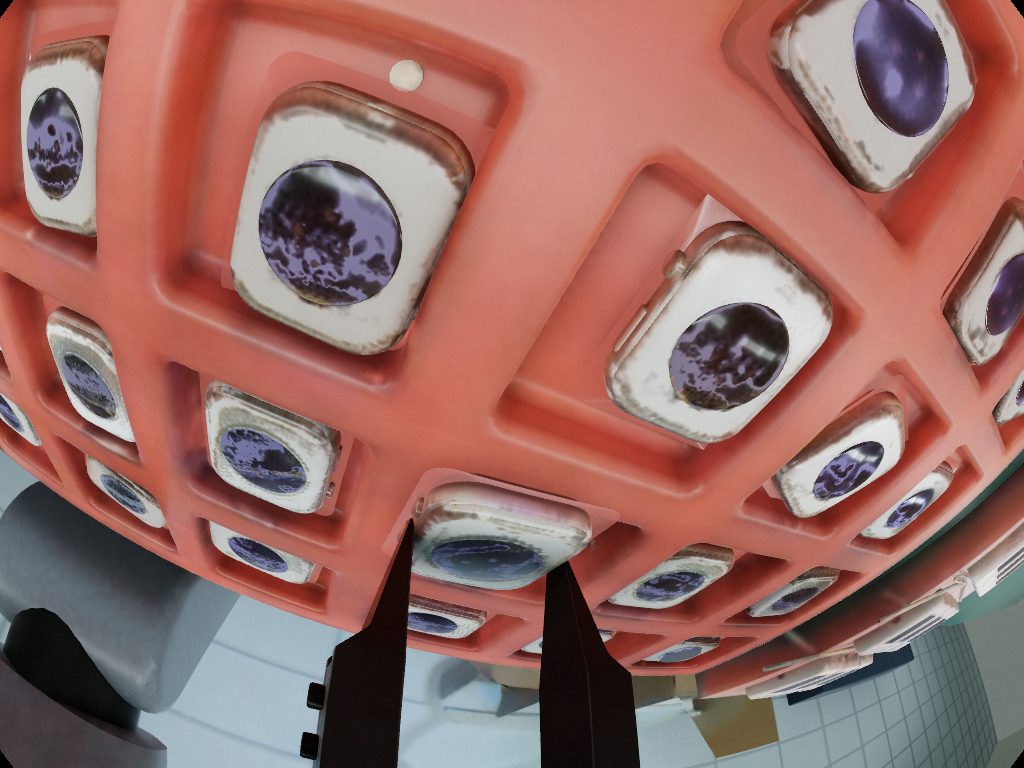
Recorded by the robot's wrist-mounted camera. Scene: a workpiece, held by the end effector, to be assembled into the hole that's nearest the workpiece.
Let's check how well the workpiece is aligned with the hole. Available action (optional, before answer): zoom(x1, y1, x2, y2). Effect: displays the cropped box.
zoom(220, 220, 740, 740)
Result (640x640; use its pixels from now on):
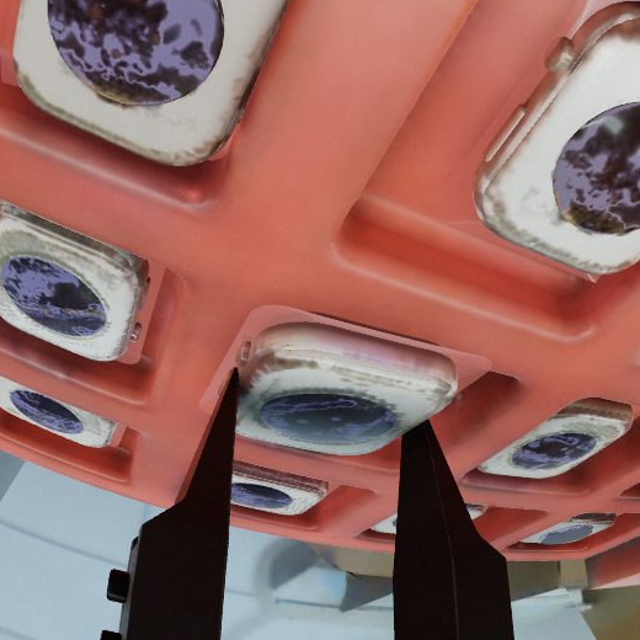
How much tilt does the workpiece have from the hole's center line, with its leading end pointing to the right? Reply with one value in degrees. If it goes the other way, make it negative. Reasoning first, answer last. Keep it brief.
Leading end at (330, 375)
10 mm back along its center line: (328, 421)
If it were straight, that would be at (327, 419)
The difference has a component of 0.5 px to the right
At about 5.29 px/mm, that's 0.5 / 5.29 = 0.1 mm
Its rear end leans asin(0.1 / 10) = 1° that way, so its leading end points to the left
Answer: -1
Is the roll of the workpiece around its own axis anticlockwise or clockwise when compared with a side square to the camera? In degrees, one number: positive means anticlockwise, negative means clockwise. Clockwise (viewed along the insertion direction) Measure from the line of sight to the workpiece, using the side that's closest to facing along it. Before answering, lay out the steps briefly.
Across its leading end, its midline runs from (236, 351) to (415, 393)
Square to the camera, that would run from (234, 367) to (427, 379)
So it's rolled about 21° clockwise
Answer: -21
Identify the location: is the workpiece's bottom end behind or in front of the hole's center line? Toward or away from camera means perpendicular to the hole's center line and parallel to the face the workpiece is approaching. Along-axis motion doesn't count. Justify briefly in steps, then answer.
Leading end at (330, 375), hole at (361, 414)
Gap along the axis ≈ 2.4 mm
Pushed straight in, it lands at (331, 365)
Its miss has a component of 47.7 px toward the viewer
Scale that way ≈ 2.27 px/mm
Offset = 47.7 / 2.27 = 21.0 mm
Answer: in front
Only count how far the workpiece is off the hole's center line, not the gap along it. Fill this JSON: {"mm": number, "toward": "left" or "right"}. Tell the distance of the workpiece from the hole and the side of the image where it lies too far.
{"mm": 7.0, "toward": "left"}
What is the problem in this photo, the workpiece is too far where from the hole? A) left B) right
A
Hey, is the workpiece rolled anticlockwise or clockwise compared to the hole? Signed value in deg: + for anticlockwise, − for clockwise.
0
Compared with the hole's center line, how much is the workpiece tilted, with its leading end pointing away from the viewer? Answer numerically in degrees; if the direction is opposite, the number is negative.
-6
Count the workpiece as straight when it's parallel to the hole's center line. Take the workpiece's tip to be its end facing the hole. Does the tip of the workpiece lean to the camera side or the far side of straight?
It leans to the camera side, by 6°.
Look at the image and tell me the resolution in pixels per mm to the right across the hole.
4.3
